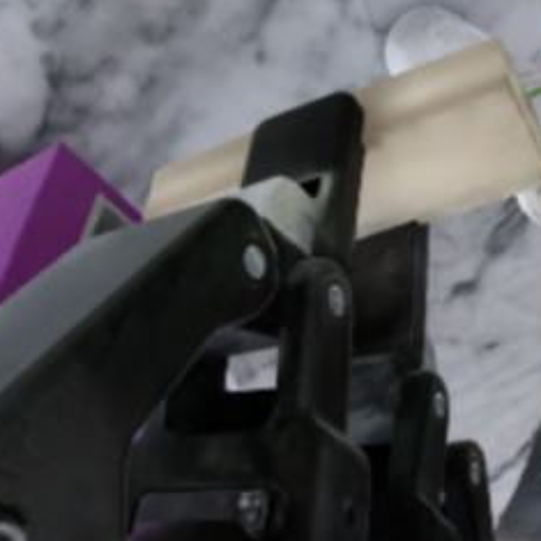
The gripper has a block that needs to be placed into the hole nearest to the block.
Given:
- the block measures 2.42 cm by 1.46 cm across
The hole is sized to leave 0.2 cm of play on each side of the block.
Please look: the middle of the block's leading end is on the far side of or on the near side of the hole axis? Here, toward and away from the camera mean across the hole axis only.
Near side
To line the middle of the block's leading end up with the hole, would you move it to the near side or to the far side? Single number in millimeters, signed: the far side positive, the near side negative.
2.5
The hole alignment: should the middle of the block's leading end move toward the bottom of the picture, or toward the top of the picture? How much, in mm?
4.5 mm down
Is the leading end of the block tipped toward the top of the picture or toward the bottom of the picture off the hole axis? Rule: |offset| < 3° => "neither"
neither
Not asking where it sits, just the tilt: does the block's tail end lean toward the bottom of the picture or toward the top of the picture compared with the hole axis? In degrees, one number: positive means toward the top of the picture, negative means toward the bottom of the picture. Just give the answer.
-1
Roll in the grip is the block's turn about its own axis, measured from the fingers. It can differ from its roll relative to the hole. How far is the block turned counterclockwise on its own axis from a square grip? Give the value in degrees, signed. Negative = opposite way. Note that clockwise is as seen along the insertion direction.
-1
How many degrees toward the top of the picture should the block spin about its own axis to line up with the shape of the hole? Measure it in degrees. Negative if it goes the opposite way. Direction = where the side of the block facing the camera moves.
2
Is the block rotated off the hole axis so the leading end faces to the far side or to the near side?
Near side
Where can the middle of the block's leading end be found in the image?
(183, 230)
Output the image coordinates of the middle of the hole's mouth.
(135, 271)
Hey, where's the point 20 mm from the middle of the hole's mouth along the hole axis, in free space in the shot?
(201, 246)
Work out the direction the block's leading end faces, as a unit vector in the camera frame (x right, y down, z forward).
[-0.83, 0.28, 0.49]
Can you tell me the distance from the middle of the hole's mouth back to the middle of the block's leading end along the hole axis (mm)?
18.8
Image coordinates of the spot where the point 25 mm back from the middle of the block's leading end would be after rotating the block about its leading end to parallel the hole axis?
(279, 193)
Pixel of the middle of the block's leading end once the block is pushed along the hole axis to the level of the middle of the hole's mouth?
(121, 254)
